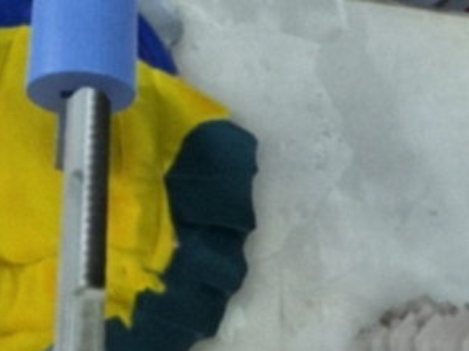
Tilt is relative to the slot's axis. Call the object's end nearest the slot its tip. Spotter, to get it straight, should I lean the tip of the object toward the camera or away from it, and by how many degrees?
Away from the camera, 3.0°
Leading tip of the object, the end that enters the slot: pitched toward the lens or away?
Toward the lens
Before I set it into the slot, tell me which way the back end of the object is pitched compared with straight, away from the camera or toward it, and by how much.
Away from the camera by 3.0°
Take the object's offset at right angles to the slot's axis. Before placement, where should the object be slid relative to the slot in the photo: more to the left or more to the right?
It should be slid more to the left.
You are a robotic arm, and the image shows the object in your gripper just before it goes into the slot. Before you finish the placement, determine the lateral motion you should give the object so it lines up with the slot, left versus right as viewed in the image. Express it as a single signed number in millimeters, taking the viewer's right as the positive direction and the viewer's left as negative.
-2.3 mm
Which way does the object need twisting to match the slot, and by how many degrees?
Counterclockwise, 15.1°
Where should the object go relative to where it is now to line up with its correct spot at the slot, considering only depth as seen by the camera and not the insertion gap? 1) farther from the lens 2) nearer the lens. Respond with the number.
1
